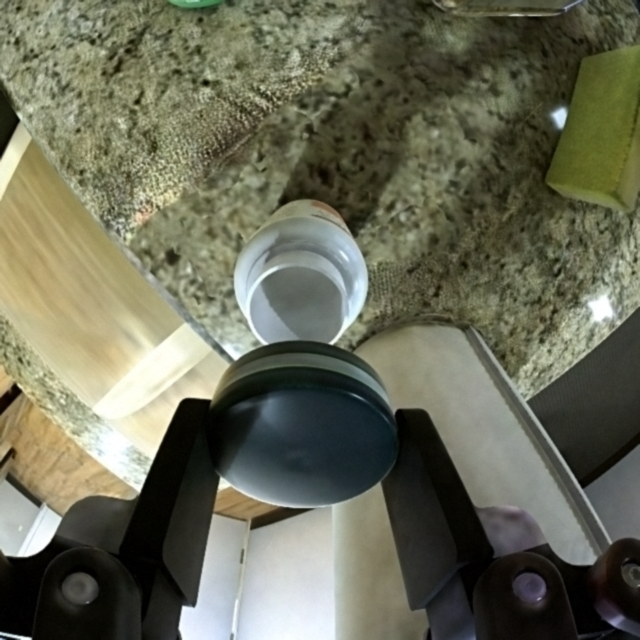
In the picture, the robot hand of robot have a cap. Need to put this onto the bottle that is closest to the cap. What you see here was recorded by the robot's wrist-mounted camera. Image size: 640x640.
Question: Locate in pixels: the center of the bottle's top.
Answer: [297, 312]

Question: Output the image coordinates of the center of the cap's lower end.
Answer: [301, 415]

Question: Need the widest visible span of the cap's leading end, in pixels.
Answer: 175 px

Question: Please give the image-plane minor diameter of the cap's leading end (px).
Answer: 129 px

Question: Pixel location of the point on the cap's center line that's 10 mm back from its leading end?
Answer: [300, 447]

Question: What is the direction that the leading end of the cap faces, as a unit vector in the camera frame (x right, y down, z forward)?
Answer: [-0.02, -0.44, 0.90]

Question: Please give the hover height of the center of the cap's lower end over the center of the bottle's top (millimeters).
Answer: 34.3 mm

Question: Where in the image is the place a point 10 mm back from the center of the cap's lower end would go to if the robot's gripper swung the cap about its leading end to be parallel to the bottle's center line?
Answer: [300, 447]

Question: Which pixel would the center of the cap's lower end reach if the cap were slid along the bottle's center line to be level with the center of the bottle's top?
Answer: [305, 340]

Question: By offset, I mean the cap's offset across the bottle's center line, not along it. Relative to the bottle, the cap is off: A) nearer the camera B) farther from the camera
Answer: B

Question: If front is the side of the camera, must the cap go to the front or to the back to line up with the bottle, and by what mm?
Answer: To the front, 9.5 mm.

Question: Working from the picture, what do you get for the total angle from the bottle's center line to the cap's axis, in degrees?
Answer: 0 degrees
